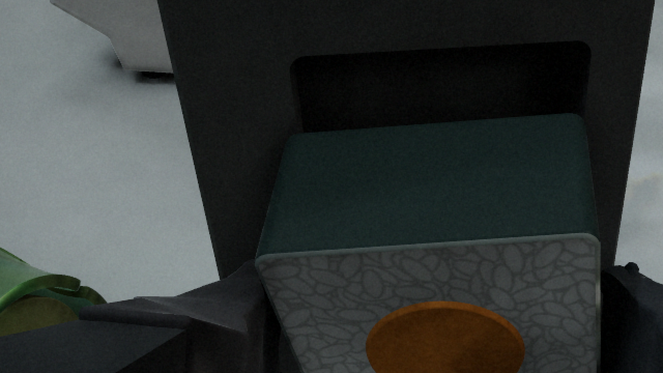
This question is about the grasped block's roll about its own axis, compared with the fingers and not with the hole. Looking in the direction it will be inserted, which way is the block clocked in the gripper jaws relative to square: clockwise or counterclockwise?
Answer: Counterclockwise
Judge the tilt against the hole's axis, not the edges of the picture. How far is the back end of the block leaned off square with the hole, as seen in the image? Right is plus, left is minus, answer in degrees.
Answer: -11°
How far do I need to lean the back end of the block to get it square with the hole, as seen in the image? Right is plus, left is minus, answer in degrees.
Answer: 11°
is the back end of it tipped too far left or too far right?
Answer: left
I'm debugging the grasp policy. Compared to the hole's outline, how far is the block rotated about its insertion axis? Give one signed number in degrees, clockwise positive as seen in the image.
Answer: -8°
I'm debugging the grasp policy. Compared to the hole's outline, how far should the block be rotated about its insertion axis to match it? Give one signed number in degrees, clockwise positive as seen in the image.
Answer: 8°
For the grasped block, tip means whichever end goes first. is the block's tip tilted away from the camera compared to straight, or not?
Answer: no
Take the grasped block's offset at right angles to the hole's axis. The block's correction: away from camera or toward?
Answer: Toward the camera.
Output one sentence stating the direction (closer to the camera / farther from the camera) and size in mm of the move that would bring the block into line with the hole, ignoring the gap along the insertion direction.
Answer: Move it 4 mm closer to the camera.
